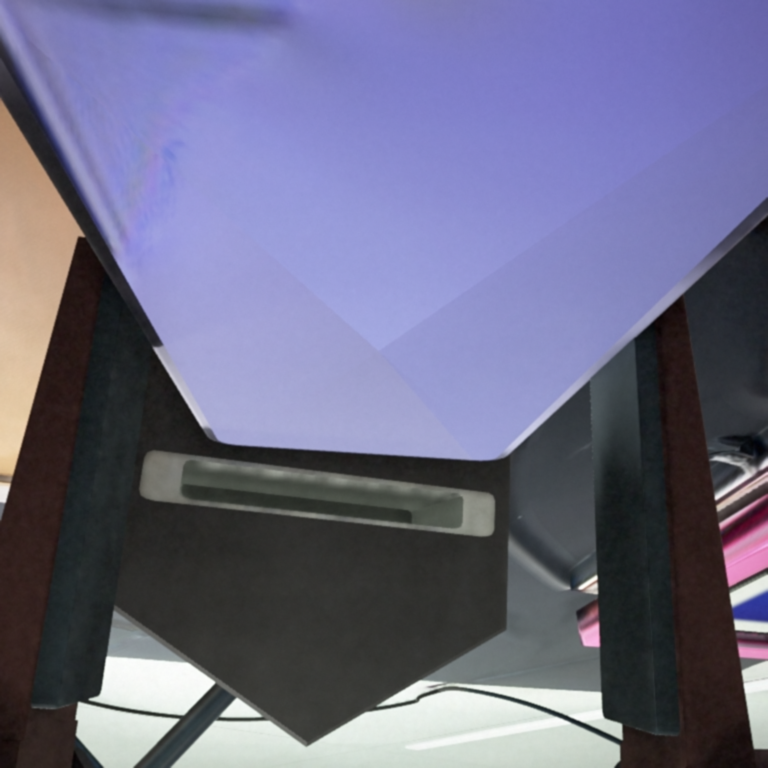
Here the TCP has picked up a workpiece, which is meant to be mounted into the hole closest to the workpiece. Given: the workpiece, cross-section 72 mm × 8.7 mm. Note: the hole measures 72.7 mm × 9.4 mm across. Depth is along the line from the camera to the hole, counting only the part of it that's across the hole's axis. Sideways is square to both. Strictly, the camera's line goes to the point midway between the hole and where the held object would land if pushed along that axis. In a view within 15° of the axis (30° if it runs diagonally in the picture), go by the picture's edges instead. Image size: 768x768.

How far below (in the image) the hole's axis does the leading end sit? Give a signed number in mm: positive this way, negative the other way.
-8.7
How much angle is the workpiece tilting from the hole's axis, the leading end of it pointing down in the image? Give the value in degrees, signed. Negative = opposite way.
9
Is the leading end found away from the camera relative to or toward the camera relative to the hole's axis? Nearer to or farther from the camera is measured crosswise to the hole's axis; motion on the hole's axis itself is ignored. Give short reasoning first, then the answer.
Leading end at [358, 437], hole at [329, 496]
Gap along the axis ≈ 8.5 mm
Pushed straight in, it lands at [349, 443]
Its miss has a component of 43.7 px away from the camera
Scale that way ≈ 3.78 px/mm
Offset = 43.7 / 3.78 = 11.6 mm
=> Away
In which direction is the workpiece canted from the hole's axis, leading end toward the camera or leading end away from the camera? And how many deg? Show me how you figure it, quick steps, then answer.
Leading end at [358, 437]
50 mm back along its center line: [370, 375]
If it were straight, that would be at [433, 385]
The difference has a component of 45.5 px toward the camera
At about 4.85 px/mm, that's 45.5 / 4.85 = 9.4 mm
Its tail end leans asin(9.4 / 50) = 11° that way, so its leading end points away from the camera
=> Away, 11 degrees
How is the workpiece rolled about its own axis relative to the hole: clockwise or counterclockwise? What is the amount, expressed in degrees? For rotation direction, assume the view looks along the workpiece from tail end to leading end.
Counterclockwise, 1 degree
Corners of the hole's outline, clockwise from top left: [184, 459], [463, 494], [462, 529], [178, 498]
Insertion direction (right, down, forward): [-0.31, 0.26, 0.91]
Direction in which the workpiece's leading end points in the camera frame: [-0.07, 0.30, 0.95]
